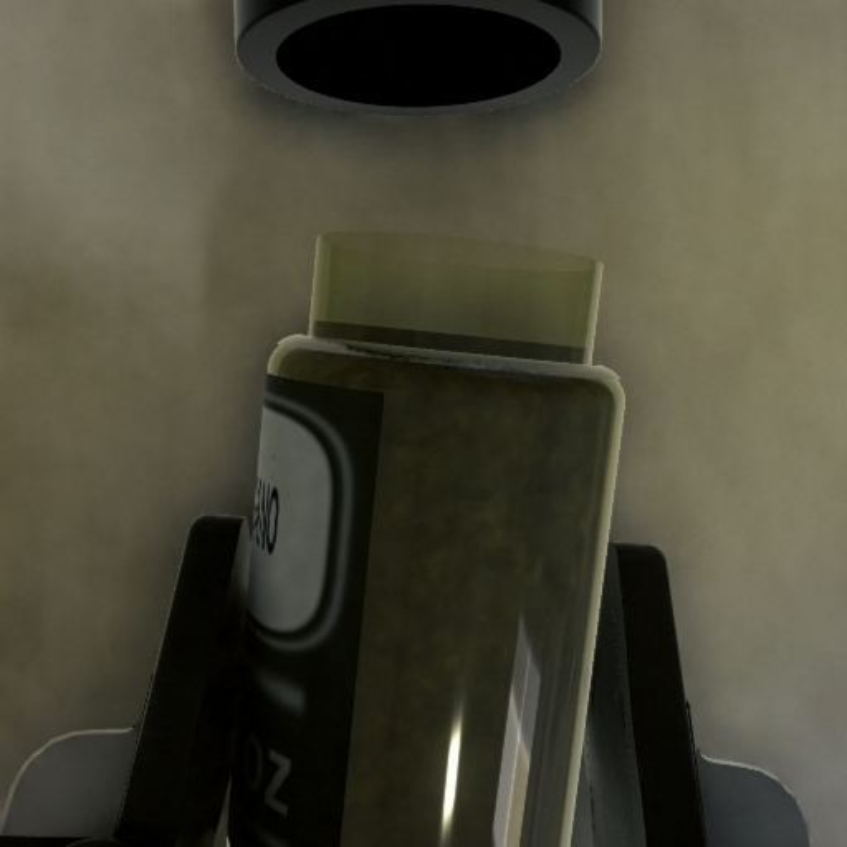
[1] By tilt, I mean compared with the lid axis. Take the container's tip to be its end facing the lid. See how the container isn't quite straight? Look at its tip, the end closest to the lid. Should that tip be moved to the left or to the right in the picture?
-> Left
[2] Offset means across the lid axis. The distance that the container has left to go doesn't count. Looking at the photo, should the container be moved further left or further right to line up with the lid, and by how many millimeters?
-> Further left, 4.8 mm
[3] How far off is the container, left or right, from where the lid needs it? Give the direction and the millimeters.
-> 4.8 mm right
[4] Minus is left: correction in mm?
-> -4.8 mm
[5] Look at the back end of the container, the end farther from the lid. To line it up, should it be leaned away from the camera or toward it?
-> Toward it
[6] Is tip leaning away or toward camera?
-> toward
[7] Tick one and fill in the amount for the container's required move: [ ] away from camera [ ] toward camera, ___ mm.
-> Away from camera, 3.0 mm
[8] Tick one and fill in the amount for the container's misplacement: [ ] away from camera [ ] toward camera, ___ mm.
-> Toward camera, 3.0 mm
